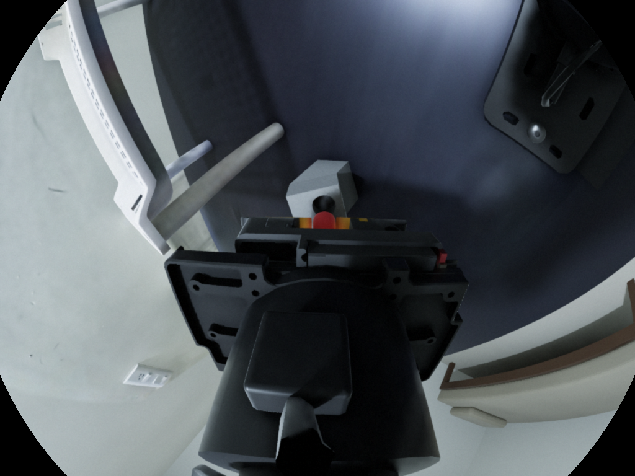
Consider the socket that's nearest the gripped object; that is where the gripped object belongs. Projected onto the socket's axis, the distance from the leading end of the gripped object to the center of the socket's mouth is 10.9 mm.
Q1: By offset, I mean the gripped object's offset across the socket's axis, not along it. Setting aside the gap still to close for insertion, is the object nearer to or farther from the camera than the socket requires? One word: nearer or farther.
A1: farther
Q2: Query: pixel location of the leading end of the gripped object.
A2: [324, 221]
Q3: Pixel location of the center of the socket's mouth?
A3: [323, 206]
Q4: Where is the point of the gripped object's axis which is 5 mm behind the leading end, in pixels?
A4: [324, 224]
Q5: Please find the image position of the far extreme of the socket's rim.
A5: [324, 216]
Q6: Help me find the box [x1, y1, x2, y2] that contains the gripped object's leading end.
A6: [313, 211, 335, 230]
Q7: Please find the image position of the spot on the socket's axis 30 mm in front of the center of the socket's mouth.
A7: [324, 227]
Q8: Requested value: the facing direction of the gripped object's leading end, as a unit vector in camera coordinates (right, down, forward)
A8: [0.03, -0.57, 0.82]
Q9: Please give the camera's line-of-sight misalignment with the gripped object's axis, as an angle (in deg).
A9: 31
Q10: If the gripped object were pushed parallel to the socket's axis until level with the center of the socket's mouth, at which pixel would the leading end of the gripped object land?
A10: [324, 213]
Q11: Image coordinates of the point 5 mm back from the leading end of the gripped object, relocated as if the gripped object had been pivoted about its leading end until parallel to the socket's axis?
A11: [324, 224]
